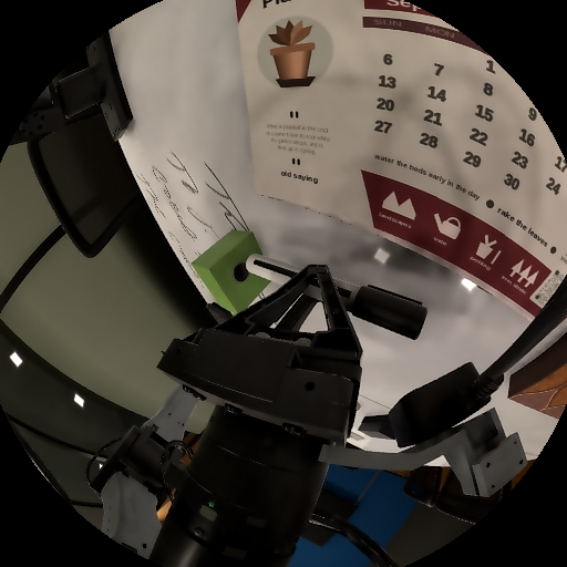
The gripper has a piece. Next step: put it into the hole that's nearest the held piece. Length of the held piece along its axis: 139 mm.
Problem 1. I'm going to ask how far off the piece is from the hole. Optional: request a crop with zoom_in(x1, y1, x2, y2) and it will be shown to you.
zoom_in(220, 190, 340, 310)
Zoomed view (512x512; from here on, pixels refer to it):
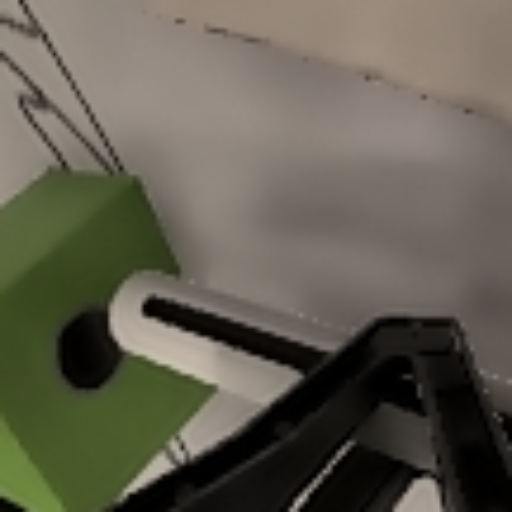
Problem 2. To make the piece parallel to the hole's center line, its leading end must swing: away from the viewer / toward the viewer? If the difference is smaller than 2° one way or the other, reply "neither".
neither
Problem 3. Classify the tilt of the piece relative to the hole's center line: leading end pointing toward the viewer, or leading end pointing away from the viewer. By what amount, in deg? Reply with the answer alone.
1.1° toward
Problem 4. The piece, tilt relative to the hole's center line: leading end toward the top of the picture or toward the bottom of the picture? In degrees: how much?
4.4° up
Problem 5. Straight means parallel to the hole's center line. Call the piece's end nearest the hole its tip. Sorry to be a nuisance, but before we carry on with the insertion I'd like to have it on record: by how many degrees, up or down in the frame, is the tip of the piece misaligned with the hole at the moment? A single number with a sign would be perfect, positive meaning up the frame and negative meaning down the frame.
+4.4°
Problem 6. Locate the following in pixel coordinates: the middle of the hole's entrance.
(90, 349)
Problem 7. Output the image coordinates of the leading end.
(138, 309)
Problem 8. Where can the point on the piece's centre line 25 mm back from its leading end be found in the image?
(226, 340)
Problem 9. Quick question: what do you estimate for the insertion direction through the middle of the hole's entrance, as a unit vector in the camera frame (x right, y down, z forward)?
[-0.75, -0.21, 0.62]
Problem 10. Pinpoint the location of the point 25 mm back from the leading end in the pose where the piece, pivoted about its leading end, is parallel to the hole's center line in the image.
(227, 330)
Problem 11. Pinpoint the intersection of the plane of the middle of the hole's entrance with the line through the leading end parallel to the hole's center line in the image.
(102, 301)
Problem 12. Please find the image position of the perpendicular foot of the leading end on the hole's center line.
(125, 359)
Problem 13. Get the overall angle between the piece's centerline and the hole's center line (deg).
4.6
